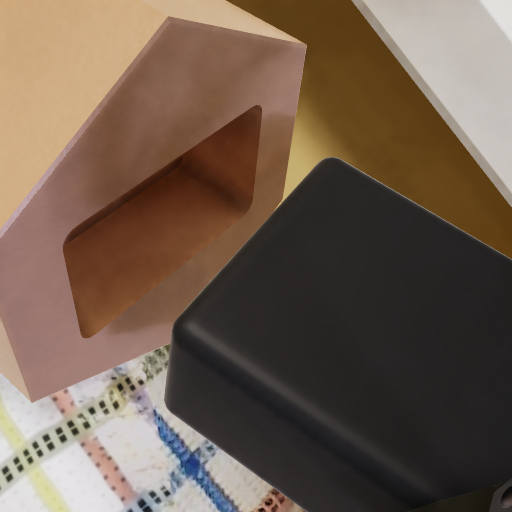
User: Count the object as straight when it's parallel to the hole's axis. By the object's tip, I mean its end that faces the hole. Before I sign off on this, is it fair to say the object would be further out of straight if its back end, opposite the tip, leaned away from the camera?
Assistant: Yes
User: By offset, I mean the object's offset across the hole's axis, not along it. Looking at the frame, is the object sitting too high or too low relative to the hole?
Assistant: Too low
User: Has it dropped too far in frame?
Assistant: Yes
